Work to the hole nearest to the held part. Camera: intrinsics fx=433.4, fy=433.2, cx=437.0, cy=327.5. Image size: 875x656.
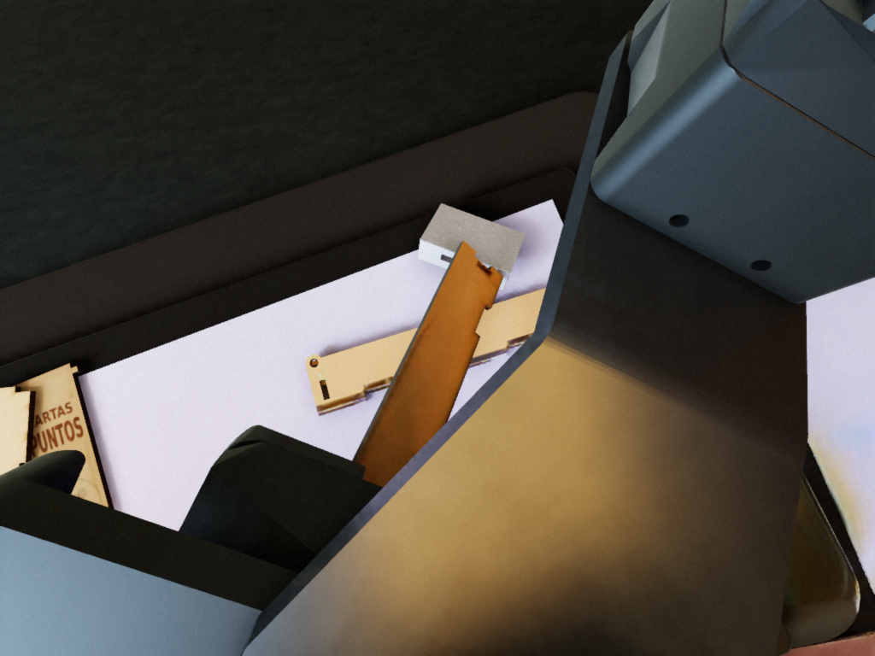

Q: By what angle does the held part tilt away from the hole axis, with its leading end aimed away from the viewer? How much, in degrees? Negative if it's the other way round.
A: -2
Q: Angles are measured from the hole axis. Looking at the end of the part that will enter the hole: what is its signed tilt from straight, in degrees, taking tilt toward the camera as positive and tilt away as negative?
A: 2°
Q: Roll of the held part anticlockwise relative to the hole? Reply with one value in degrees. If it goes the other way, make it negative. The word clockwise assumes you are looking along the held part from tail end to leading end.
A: -29
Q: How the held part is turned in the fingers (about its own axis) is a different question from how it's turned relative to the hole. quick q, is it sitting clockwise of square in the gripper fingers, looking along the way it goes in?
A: yes
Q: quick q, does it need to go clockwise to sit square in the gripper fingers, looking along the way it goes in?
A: no
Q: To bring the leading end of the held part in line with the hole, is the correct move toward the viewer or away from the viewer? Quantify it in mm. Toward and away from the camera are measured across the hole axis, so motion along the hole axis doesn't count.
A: away, 10.8 mm
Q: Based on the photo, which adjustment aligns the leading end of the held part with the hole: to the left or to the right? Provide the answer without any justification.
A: left
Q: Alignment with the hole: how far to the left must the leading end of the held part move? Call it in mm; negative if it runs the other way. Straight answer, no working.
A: 5.5
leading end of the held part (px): (482, 260)
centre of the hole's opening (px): (466, 266)
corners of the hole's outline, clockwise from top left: (441, 253), (493, 273), (491, 278), (440, 259)
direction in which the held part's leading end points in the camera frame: [0.35, -0.76, 0.54]
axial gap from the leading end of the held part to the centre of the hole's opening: 2.7 mm
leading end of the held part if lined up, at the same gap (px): (464, 270)
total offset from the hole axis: 12.1 mm
